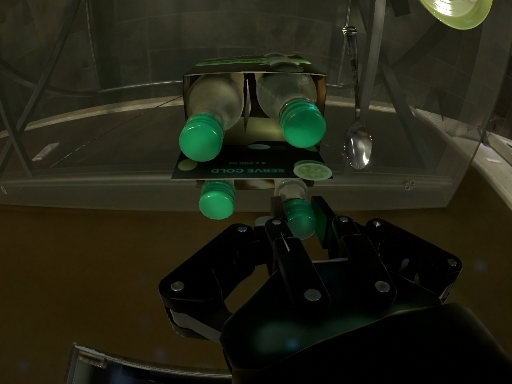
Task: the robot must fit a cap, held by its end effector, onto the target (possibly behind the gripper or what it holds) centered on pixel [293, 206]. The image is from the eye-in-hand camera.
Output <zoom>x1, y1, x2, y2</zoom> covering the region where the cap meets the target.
<zoom>250, 160, 350, 260</zoom>
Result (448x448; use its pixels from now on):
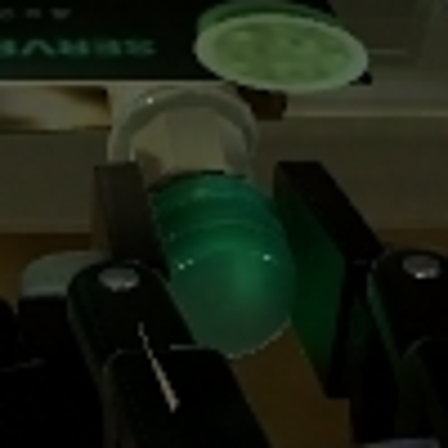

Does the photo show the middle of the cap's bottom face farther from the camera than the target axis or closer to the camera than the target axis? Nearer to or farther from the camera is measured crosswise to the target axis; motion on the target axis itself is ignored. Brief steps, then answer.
Leading end at (203, 234), target at (196, 208)
Gap along the axis ≈ 1.8 mm
Pushed straight on, it lands at (202, 226)
Its miss has a component of 18.9 px farther from the camera
Scale that way ≈ 4.32 px/mm
Offset = 18.9 / 4.32 = 4.4 mm
So: farther

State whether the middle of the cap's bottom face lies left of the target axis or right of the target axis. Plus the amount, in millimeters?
right, 0.2 mm

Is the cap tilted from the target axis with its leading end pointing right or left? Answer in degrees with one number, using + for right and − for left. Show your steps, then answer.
Leading end at (203, 234)
10 mm back along its center line: (213, 277)
If it were straight, that would be at (213, 280)
The difference has a component of 0.7 px right
At about 6.44 px/mm, that's 0.7 / 6.44 = 0.1 mm
Its rear end leans asin(0.1 / 10) = 1° that way, so its leading end points left
So: -1
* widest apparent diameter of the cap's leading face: 156 px
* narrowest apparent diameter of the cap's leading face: 113 px
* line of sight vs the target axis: 45°
